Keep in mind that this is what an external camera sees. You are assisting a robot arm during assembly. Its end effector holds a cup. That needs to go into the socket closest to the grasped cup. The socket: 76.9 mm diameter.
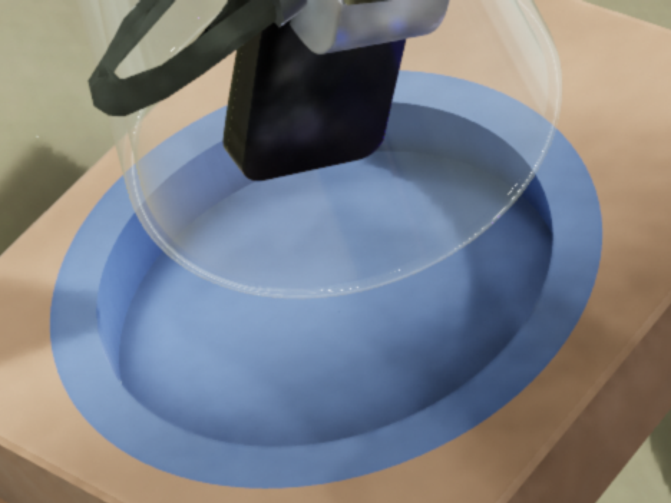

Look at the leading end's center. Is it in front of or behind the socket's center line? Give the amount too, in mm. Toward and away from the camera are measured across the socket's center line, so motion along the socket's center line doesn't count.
Behind, 23.5 mm
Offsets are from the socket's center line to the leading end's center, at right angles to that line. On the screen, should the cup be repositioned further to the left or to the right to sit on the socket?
It should be repositioned further to the left.
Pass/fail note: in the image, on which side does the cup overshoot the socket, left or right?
Right
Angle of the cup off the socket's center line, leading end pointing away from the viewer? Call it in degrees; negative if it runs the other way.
+6
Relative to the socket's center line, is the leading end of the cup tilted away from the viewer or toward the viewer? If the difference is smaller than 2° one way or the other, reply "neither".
Away
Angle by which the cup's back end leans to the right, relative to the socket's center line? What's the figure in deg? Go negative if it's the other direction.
-3
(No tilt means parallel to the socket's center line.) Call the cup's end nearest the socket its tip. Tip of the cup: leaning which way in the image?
Right
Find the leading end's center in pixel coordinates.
(340, 117)
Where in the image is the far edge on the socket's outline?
(275, 117)
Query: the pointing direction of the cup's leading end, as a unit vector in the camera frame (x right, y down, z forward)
[0.21, 0.54, 0.82]
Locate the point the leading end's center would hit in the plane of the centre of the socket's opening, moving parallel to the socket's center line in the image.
(352, 152)
